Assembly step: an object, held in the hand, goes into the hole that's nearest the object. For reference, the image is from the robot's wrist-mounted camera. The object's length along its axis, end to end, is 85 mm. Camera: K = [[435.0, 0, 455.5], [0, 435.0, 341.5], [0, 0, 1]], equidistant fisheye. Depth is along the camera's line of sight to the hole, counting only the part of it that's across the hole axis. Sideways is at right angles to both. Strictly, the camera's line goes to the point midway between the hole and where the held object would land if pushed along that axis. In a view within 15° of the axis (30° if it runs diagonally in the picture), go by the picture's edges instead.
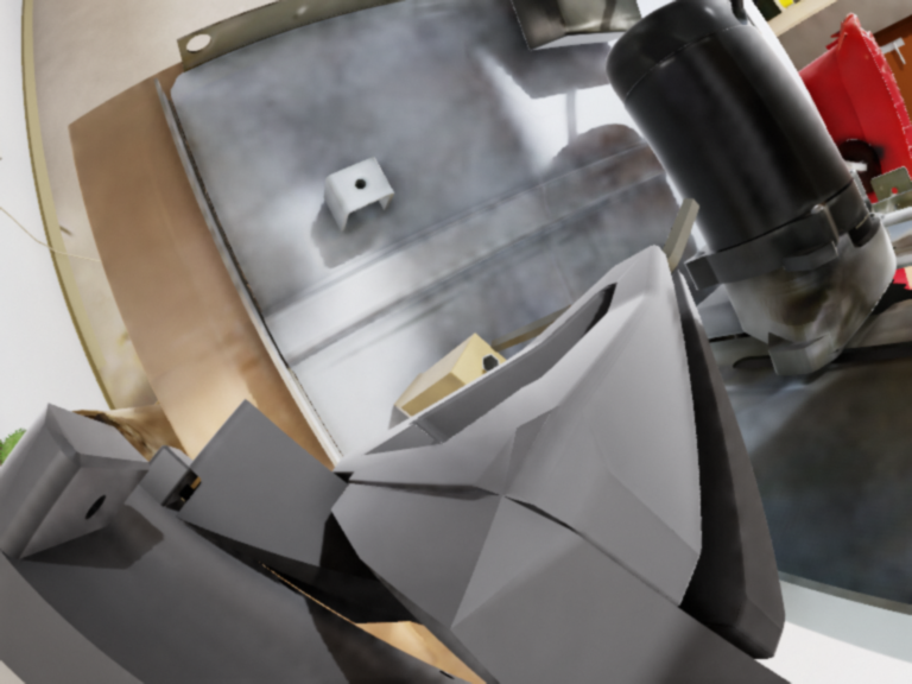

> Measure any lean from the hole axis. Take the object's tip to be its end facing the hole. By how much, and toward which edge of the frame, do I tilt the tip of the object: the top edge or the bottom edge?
6° toward the bottom edge
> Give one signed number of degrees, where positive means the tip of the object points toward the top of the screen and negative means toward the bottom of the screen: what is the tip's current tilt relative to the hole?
6
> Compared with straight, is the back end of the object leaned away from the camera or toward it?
Toward the camera
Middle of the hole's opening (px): [491, 364]
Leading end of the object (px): [496, 345]
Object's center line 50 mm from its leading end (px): [579, 309]
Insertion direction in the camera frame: [-0.50, 0.40, 0.77]
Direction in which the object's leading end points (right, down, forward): [-0.38, 0.21, 0.90]
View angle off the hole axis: 42 deg
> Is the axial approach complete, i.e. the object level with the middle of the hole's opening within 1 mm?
No
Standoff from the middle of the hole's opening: 7.6 mm
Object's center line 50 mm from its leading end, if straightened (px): [591, 278]
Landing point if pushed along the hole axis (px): [485, 353]
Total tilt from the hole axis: 15 deg
